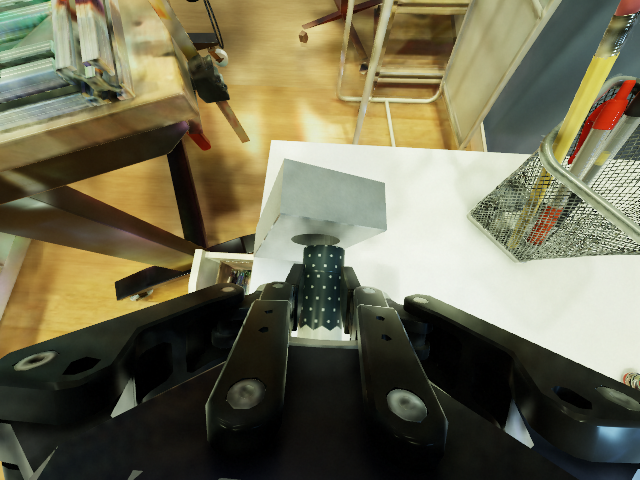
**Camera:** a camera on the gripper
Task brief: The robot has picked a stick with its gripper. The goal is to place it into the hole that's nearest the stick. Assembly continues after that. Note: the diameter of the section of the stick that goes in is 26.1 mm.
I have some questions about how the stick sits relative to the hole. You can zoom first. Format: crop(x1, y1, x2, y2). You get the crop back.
crop(260, 210, 420, 370)
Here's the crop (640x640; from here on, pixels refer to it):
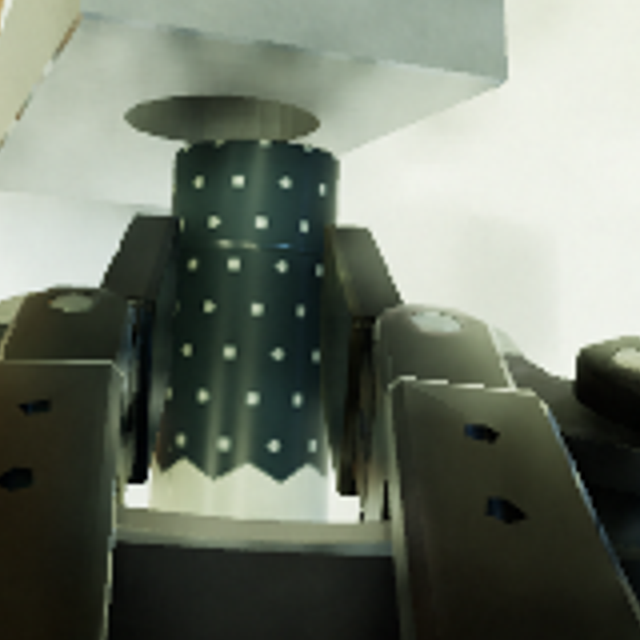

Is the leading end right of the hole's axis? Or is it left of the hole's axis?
Right

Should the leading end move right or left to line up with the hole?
Left

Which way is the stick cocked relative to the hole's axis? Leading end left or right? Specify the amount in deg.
Right, 1 degree

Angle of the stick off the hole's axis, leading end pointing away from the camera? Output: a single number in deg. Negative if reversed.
-1

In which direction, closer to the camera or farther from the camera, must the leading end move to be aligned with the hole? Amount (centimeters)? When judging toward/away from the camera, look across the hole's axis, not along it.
Unclear from this view: probably between 0.50 cm closer and 0.60 cm farther. I'd look again from closer, or from another side.
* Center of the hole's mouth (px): [222, 122]
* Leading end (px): [257, 156]
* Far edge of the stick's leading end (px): [255, 172]
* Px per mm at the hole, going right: 6.2
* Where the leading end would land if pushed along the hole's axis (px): [258, 119]
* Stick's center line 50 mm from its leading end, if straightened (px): [248, 497]
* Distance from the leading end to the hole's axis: 0.64 cm
